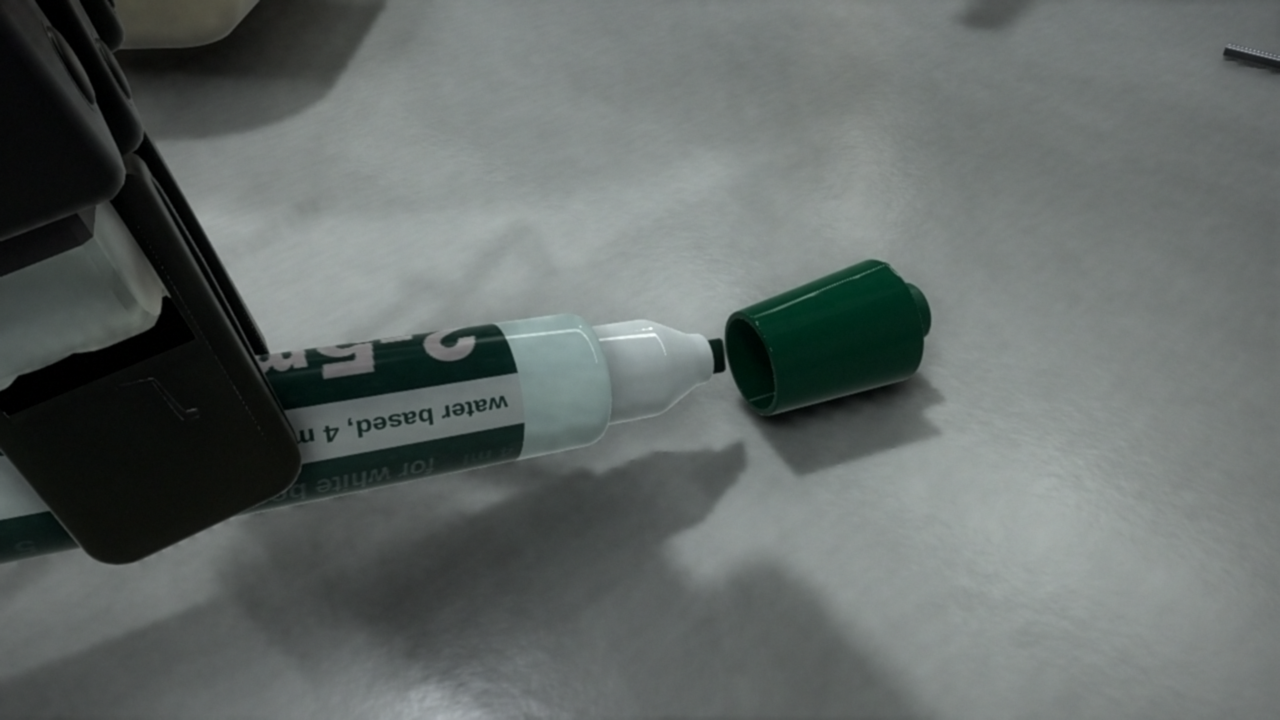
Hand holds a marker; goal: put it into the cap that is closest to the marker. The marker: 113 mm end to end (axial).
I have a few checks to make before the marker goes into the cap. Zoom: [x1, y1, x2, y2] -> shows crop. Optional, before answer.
[500, 190, 870, 560]
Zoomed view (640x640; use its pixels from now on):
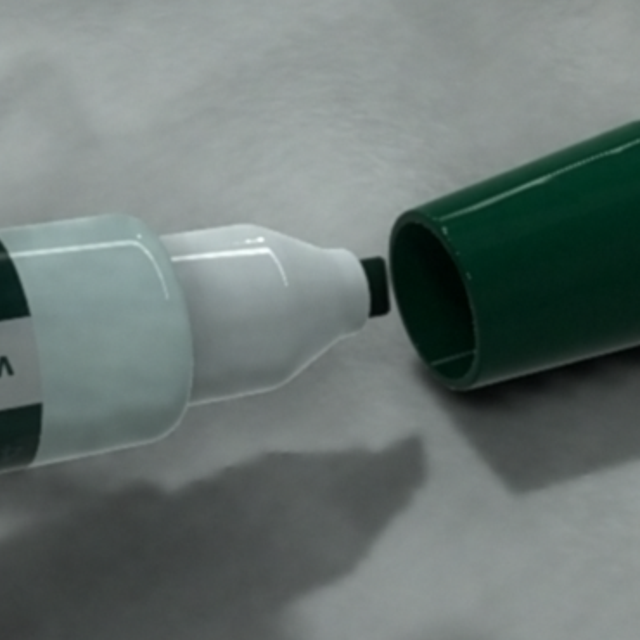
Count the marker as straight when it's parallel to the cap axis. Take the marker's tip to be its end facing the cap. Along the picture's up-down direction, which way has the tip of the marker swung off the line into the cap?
Downward
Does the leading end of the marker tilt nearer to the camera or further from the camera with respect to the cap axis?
Further
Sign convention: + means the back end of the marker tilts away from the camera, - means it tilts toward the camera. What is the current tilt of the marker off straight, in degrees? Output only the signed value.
-6.1
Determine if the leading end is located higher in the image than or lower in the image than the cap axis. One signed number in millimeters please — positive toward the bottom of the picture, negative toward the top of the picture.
-2
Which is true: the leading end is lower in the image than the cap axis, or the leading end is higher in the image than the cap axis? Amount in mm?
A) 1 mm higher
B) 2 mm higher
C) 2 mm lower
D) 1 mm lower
B
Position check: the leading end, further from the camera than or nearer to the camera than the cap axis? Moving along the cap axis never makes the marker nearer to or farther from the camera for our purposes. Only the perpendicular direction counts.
Nearer
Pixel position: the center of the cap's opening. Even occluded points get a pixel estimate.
[432, 301]
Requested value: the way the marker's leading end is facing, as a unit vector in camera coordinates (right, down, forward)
[0.90, -0.15, 0.40]
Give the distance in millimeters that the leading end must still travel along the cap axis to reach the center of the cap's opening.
3 mm
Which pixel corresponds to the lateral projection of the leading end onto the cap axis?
[399, 311]
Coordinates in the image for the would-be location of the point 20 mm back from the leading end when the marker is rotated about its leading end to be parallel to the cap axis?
[167, 355]
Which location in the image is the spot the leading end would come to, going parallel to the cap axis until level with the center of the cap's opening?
[428, 271]
